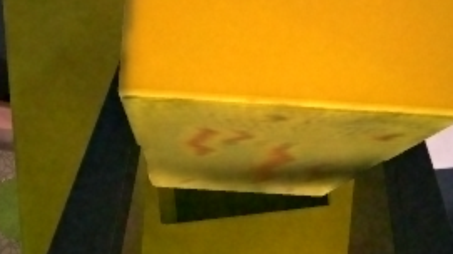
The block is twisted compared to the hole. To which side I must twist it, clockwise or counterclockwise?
Counterclockwise
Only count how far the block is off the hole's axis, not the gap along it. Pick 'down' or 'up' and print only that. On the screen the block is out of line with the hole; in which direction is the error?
up
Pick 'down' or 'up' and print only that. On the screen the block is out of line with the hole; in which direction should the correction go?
down
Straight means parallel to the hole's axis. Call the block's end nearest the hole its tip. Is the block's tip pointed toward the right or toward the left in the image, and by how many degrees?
Toward the left, 7°
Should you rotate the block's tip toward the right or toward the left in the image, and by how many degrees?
Toward the right, 7°
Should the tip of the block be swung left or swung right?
It should be swung right.
